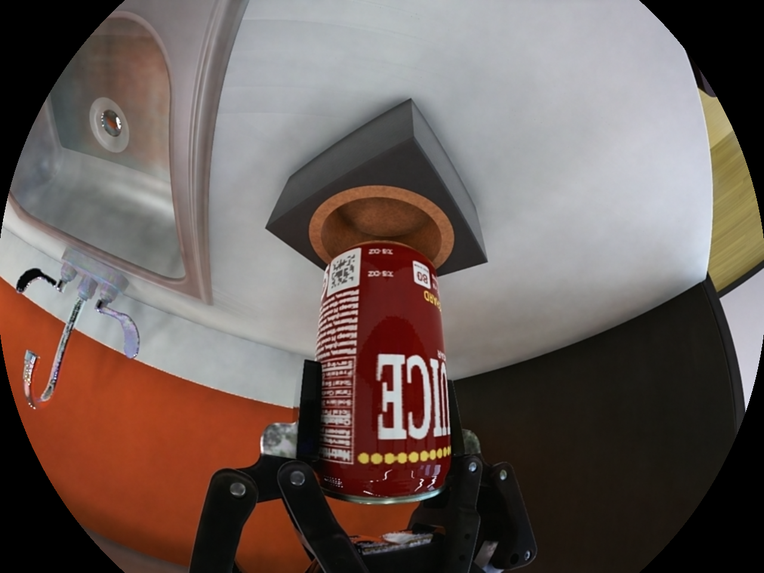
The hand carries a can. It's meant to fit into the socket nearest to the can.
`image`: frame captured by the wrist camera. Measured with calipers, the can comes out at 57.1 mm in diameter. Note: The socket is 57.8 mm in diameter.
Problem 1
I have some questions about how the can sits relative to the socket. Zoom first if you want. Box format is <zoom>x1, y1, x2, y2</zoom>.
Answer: <zoom>170, 140, 580, 550</zoom>
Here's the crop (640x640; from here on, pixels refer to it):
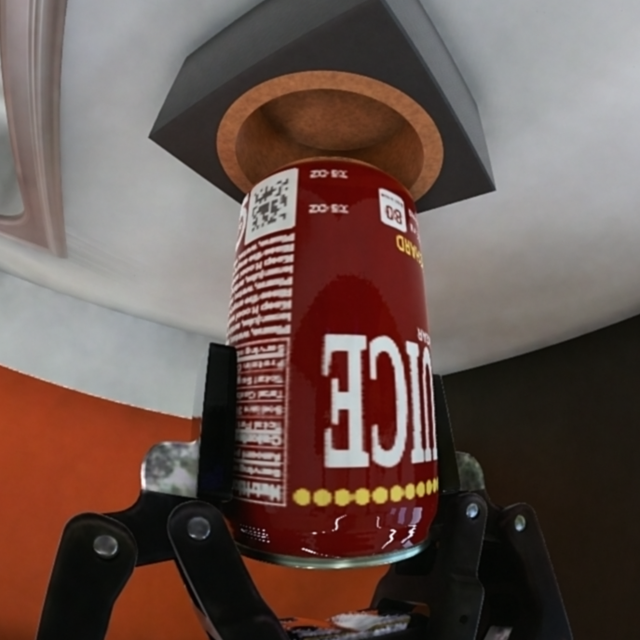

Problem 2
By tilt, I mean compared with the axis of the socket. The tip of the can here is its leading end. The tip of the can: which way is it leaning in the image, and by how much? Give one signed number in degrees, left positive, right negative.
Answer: 3.7°

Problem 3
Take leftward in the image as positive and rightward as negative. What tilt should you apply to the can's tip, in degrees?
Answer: -3.7°

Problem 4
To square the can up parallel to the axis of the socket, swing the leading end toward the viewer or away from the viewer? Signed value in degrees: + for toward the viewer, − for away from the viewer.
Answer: -0.7

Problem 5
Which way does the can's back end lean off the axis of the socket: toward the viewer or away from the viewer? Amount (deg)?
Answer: 0.7 deg away

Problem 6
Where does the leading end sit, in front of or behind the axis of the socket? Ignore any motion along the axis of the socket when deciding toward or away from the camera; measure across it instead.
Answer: Behind

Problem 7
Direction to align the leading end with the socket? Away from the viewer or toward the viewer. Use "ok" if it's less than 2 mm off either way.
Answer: Toward

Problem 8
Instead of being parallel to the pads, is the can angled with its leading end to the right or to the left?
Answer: Left
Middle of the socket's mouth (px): (328, 162)
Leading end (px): (328, 202)
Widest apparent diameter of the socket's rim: 189 px
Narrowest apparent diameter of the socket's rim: 124 px
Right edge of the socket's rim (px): (421, 171)
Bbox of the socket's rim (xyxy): [235, 88, 423, 214]
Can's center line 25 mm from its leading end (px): (328, 270)
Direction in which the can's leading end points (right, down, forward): [0.00, -0.86, 0.50]
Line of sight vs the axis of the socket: 49.7 deg
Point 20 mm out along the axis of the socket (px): (323, 217)
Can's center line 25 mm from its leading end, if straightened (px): (323, 269)
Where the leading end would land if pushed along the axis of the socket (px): (329, 195)
